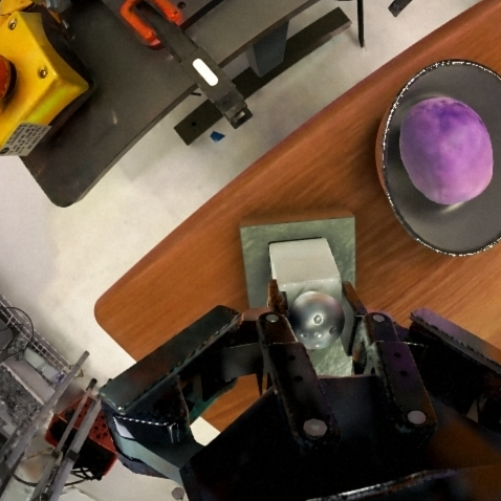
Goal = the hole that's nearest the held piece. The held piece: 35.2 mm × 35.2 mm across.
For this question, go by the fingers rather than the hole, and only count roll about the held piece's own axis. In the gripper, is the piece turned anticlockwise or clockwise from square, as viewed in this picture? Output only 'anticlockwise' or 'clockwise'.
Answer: anticlockwise
